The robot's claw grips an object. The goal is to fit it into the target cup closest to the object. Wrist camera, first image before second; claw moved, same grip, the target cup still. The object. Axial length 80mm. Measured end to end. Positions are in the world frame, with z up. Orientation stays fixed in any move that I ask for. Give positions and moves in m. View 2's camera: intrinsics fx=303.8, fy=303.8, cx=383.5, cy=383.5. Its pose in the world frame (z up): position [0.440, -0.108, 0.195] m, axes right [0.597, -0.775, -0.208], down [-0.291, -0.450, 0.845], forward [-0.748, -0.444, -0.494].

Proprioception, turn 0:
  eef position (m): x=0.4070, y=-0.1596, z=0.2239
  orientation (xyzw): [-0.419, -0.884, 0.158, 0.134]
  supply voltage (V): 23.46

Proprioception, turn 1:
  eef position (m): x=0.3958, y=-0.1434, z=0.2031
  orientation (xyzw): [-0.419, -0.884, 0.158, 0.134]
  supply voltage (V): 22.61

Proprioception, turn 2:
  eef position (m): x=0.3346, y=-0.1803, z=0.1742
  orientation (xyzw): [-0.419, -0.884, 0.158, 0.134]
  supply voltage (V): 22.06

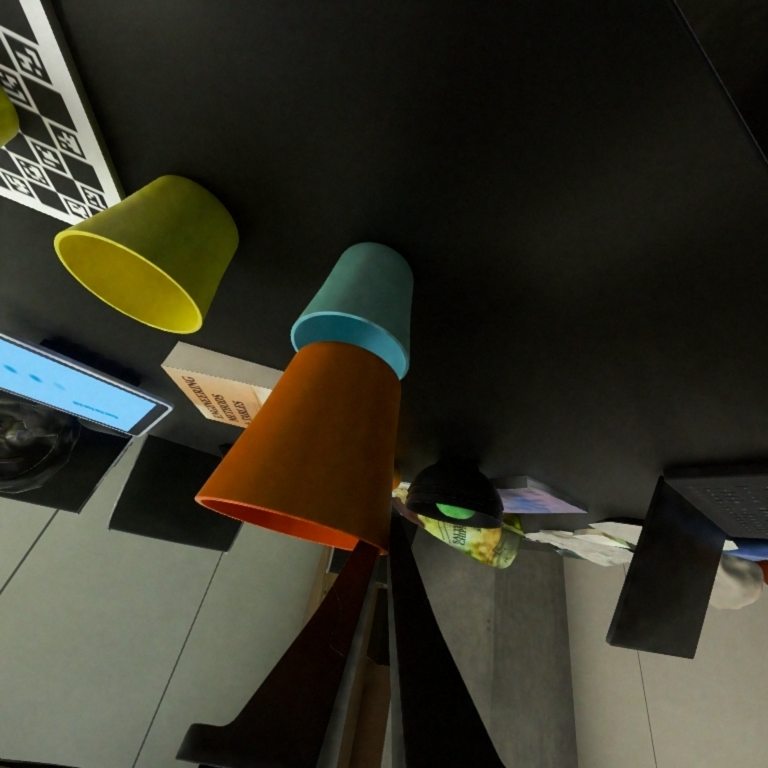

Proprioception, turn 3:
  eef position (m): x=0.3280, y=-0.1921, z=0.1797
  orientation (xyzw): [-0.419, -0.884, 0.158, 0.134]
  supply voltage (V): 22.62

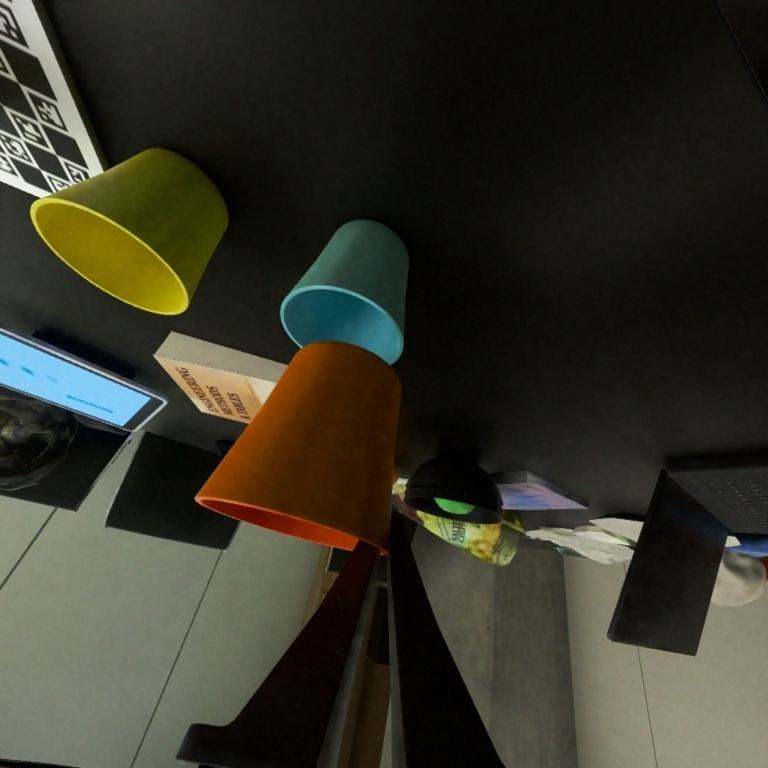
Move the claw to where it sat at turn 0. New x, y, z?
x=0.4070, y=-0.1596, z=0.2239
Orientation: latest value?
[-0.419, -0.884, 0.158, 0.134]
